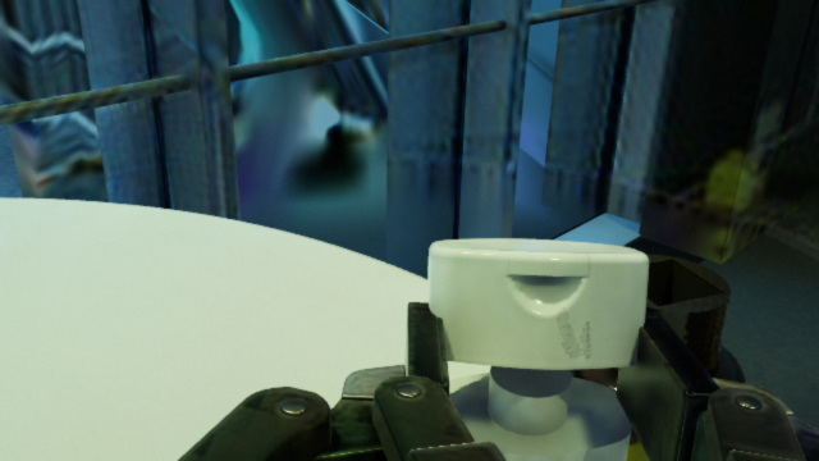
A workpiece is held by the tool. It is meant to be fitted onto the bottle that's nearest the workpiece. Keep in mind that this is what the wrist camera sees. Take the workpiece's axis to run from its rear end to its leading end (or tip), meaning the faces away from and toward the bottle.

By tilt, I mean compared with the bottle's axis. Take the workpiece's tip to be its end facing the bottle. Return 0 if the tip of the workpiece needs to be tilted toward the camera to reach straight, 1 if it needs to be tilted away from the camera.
1
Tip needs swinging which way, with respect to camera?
Away from the camera.
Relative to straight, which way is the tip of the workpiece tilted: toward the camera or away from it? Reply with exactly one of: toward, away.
toward
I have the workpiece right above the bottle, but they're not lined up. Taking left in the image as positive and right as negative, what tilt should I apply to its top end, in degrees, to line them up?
-2°
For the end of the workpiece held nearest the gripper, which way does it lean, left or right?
left
